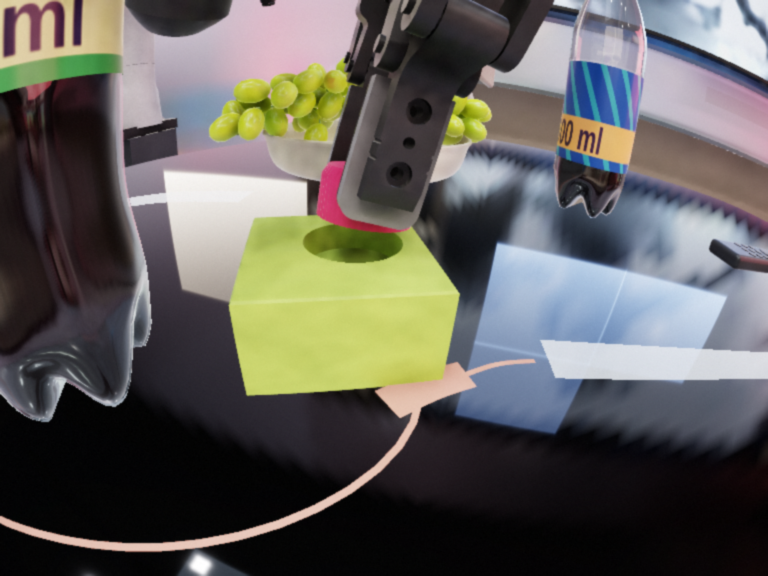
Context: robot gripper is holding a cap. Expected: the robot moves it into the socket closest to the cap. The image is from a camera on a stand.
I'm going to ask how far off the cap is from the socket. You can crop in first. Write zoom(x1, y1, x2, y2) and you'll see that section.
zoom(270, 110, 470, 310)
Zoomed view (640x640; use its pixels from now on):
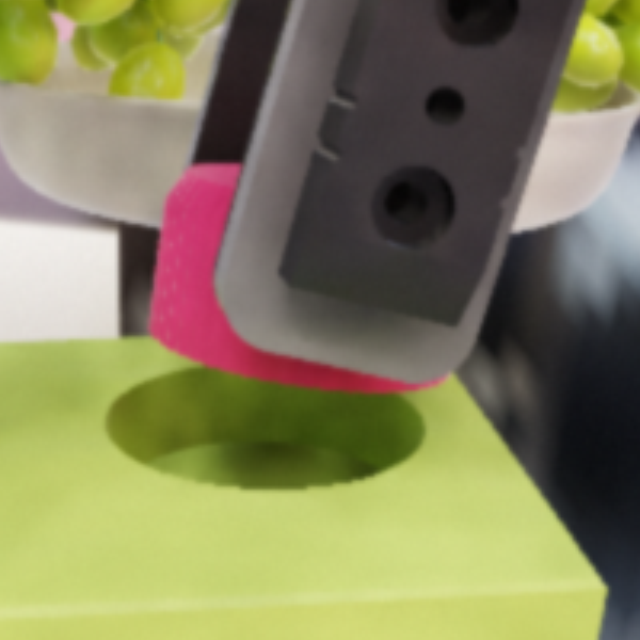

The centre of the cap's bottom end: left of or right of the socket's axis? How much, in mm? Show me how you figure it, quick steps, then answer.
Lower end at x=300, y=345, socket at x=265, y=418
Gap along the axis ≈ 6.5 mm
Pushed straight in, it lands at x=297, y=404
Its miss has a component of 31.9 px right
Scale that way ≈ 9.97 px/mm
Offset = 31.9 / 9.97 = 3.2 mm
So: 3.2 mm right

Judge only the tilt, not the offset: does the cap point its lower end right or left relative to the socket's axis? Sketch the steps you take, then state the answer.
Lower end at x=300, y=345
10 mm back along its center line: x=316, y=247
If it were straight, that would be at x=305, y=248
The difference has a component of 11.1 px right
At about 10.3 px/mm, that's 11.1 / 10.3 = 1.1 mm
Its tail end leans asin(1.1 / 10) = 6° that way, so its lower end points left
So: left

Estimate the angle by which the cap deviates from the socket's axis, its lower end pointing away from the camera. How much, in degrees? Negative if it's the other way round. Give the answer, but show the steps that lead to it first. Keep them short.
Lower end at x=300, y=345
10 mm back along its center line: x=316, y=247
If it were straight, that would be at x=305, y=248
The difference has a component of 2.5 px farther from the camera
At about 2.64 px/mm, that's 2.5 / 2.64 = 0.9 mm
Its tail end leans asin(0.9 / 10) = 5° that way, so its lower end points closer to the camera
So: -5

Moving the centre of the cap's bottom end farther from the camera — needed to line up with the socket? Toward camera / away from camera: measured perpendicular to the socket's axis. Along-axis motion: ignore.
no

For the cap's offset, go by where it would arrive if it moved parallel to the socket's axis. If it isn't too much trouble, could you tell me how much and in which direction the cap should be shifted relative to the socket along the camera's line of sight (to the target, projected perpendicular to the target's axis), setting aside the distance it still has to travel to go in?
3.8 mm toward the camera

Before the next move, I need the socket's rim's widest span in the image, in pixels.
321

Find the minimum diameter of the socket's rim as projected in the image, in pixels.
126

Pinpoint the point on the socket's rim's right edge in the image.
x=425, y=424

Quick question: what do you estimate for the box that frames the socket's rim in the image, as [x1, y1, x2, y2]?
[104, 362, 425, 489]

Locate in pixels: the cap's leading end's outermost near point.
x=302, y=387

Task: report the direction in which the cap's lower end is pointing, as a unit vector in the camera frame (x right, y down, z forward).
[-0.17, 0.90, 0.40]
